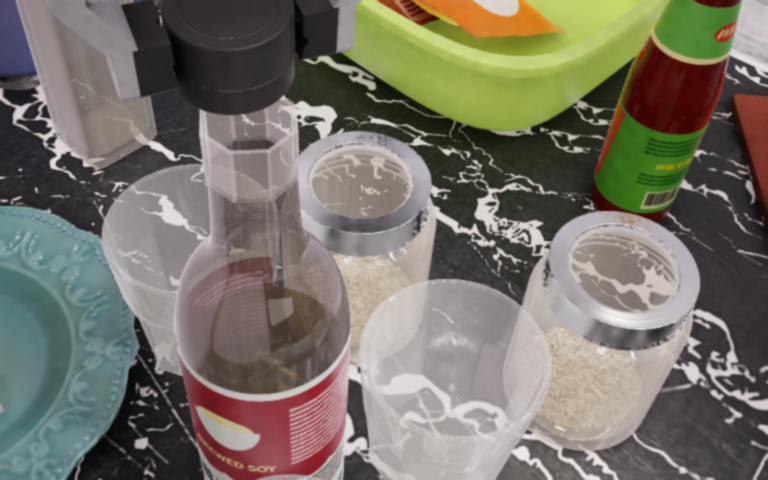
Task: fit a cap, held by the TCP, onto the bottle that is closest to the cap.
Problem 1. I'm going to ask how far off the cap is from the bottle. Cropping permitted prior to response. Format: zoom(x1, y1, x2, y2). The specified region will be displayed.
zoom(80, 10, 360, 290)
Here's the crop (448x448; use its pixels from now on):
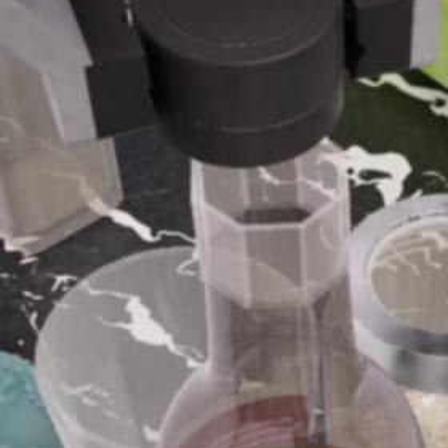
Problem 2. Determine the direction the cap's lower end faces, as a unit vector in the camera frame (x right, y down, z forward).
[-0.07, 0.59, 0.81]
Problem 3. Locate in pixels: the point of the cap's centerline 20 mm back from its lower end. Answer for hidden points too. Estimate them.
(237, 6)
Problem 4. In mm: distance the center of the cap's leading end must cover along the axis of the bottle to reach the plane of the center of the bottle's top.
14 mm
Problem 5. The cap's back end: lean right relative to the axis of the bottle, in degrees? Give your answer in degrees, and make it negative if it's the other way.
+0.3
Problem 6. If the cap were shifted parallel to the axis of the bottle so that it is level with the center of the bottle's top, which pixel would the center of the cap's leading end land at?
(250, 162)
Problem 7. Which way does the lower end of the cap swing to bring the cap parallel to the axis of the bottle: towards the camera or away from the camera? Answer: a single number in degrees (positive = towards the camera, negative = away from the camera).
+4.2
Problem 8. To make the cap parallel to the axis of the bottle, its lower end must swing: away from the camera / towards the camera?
Towards
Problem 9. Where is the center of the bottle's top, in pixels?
(269, 175)
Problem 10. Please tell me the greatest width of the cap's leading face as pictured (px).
197 px
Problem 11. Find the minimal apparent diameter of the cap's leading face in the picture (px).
136 px
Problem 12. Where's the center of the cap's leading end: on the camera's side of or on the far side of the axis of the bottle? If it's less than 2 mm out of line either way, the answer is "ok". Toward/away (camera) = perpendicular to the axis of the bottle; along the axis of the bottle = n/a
Far side
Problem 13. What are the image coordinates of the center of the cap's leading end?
(244, 99)
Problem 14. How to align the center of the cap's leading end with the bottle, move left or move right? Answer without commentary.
Right
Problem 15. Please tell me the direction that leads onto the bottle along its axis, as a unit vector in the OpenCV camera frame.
[-0.06, 0.64, 0.76]
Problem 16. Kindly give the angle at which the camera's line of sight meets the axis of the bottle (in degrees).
47.7 deg
